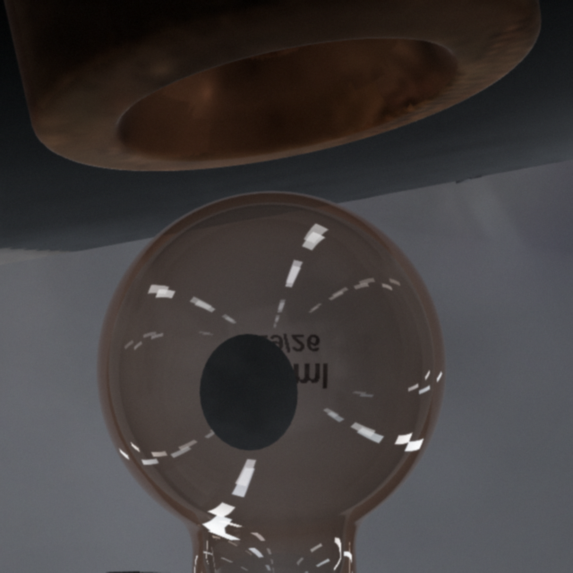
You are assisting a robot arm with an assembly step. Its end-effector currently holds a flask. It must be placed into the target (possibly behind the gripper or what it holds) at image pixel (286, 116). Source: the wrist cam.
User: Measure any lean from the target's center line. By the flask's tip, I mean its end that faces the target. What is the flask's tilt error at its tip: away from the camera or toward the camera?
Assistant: The tip is off by 12.7° away from the camera.
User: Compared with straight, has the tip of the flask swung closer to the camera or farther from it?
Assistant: farther
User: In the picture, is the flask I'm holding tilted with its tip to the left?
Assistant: No
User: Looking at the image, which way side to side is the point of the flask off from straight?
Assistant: Right
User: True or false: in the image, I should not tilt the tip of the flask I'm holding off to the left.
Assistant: False
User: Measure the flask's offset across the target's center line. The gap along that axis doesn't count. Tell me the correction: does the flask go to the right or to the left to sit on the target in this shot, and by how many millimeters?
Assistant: To the right, 4.9 millimeters
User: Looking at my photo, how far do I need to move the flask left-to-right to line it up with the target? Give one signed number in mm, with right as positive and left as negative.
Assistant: +4.9 mm
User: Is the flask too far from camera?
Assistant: No
